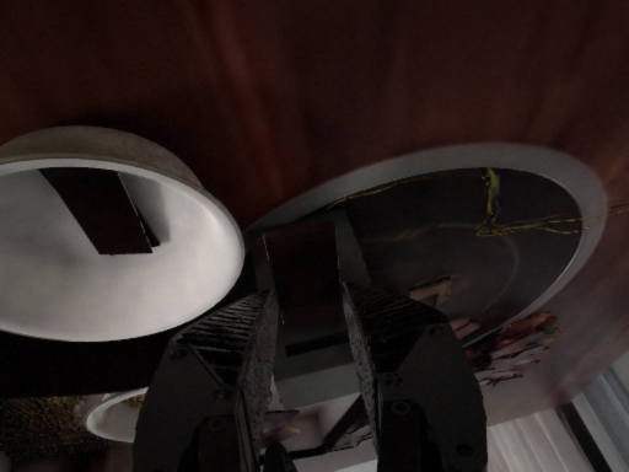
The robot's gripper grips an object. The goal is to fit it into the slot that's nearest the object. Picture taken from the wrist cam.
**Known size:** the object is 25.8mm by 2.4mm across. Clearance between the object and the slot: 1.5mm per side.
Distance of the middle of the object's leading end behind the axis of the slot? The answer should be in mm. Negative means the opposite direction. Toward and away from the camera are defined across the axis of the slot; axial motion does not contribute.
9.4

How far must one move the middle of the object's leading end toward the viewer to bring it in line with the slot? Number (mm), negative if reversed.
9.4

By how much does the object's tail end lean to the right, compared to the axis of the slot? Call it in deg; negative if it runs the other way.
-1

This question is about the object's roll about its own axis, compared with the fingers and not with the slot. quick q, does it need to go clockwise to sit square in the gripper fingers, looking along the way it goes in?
yes

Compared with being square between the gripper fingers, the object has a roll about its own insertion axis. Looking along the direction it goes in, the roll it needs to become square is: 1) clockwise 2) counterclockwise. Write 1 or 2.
1

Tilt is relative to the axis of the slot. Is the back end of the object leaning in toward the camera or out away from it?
away

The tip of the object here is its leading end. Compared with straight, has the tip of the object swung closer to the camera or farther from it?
closer

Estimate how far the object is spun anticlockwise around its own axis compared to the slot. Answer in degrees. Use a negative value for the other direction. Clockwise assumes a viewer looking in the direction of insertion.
-3

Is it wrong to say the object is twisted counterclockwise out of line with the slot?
Yes

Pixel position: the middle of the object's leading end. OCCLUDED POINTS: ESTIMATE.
(313,320)

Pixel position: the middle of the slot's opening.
(318,343)

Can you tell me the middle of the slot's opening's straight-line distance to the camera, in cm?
19.3 cm

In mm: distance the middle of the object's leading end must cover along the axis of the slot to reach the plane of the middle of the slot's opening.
2.7 mm

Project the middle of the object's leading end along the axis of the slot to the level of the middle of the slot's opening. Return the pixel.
(313,323)
